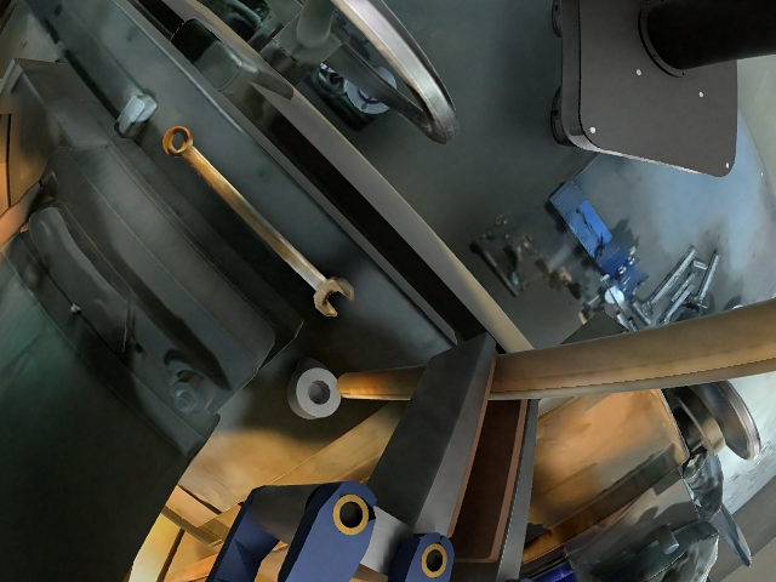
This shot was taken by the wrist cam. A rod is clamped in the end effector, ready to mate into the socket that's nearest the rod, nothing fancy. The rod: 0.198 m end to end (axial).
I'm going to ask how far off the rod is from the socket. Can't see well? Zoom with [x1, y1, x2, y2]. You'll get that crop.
[300, 300, 440, 440]
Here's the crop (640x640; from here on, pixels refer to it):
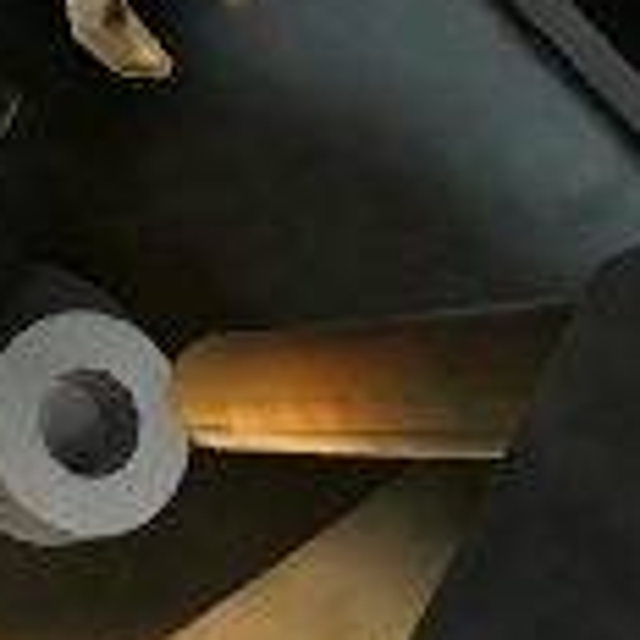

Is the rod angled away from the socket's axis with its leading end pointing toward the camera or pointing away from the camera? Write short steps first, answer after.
If it were straight, the rod would be seen about 31° from end-on
It's seen about 24° from end-on
Its rear end leans 31 - 24 = 7° toward the camera, so its leading end points away from the camera
Answer: Away

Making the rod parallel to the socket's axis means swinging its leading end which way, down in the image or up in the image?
Down

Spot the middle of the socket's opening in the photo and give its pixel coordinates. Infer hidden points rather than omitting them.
[90, 422]

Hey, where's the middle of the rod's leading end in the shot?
[219, 392]

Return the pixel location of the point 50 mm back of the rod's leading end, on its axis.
[454, 384]

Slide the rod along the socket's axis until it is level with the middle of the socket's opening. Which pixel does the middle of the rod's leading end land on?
[90, 427]

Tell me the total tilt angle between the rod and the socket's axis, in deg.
10°

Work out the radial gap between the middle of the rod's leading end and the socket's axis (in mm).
0.6 mm
